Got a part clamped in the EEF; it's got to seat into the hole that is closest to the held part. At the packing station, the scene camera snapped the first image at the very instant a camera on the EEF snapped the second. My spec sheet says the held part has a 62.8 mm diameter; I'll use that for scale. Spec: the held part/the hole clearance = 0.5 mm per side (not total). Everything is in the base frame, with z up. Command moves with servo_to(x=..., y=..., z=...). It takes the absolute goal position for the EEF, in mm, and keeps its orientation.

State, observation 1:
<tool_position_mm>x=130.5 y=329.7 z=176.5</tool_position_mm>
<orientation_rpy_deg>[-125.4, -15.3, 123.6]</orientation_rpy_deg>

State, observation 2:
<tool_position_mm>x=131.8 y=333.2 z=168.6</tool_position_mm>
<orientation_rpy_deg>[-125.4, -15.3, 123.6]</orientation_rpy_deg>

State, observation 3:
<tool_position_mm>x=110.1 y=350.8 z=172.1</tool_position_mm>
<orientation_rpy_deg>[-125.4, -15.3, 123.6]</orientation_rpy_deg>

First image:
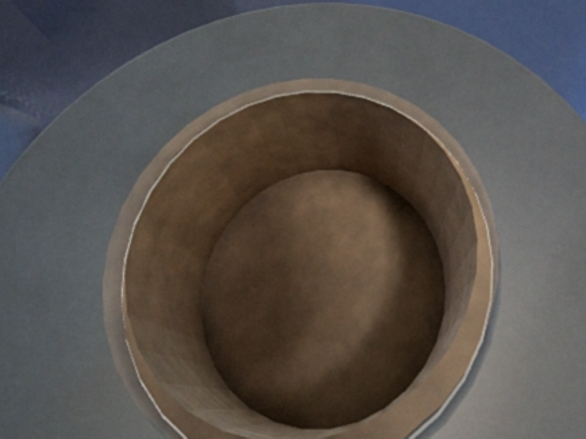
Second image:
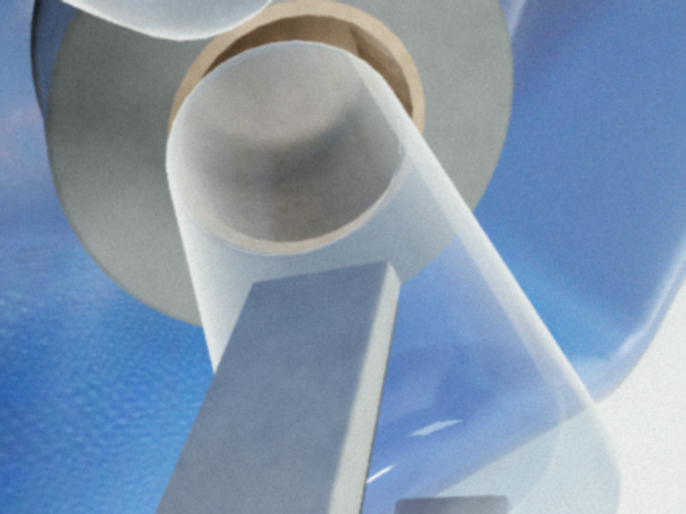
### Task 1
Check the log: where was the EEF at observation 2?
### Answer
x=131.8 y=333.2 z=168.6
